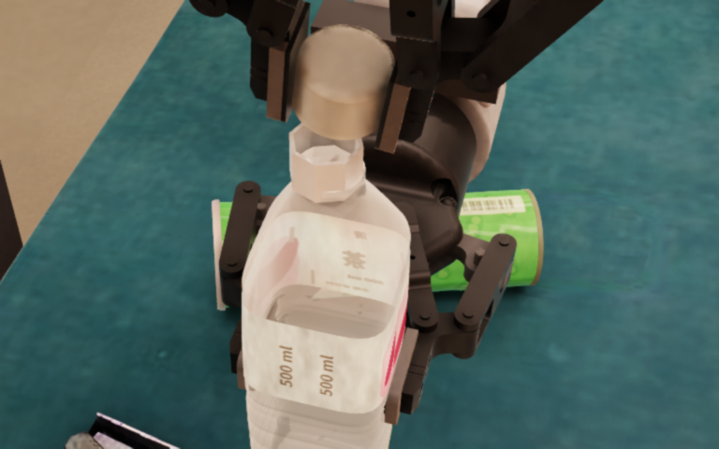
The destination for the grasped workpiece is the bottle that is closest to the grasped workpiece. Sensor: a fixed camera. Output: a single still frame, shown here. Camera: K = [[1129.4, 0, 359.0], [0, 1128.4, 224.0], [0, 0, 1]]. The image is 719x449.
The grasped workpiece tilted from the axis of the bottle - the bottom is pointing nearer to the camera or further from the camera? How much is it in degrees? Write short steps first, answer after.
Bottom at (340, 101)
20 mm back along its center line: (346, 62)
If it were straight, that would be at (341, 52)
The difference has a component of 7.9 px nearer to the camera
At about 1.95 px/mm, that's 7.9 / 1.95 = 4.1 mm
Its rear end leans asin(4.1 / 20) = 12° that way, so its bottom points further from the camera
Answer: further, 12 degrees
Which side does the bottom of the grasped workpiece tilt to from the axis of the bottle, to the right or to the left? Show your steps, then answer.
Bottom at (340, 101)
20 mm back along its center line: (346, 62)
If it were straight, that would be at (341, 52)
The difference has a component of 5.0 px to the right
At about 3.15 px/mm, that's 5.0 / 3.15 = 1.6 mm
Its rear end leans asin(1.6 / 20) = 5° that way, so its bottom points to the left
Answer: left
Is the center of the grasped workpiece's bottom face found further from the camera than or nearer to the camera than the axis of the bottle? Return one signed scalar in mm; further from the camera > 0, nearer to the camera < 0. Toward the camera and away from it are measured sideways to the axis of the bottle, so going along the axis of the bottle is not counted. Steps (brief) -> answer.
Bottom at (340, 101), bottle at (326, 140)
Gap along the axis ≈ 18.6 mm
Pushed straight on, it lands at (339, 143)
Its miss has a component of 2.8 px nearer to the camera
Scale that way ≈ 1.95 px/mm
Offset = 2.8 / 1.95 = 1.4 mm
Answer: -1.4
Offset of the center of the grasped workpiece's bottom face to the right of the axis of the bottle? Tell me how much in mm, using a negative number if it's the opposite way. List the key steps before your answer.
Bottom at (340, 101), bottle at (326, 140)
Gap along the axis ≈ 18.6 mm
Pushed straight on, it lands at (339, 143)
Its miss has a component of 13.0 px to the right
Scale that way ≈ 2.92 px/mm
Offset = 13.0 / 2.92 = 4.5 mm
Answer: 4.5
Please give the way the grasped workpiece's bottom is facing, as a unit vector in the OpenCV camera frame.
[-0.11, 0.53, 0.84]
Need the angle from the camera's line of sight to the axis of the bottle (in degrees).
48 degrees
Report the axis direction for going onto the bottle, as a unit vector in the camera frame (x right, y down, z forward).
[-0.03, 0.69, 0.72]
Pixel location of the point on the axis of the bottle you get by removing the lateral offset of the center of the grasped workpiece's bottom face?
(327, 98)
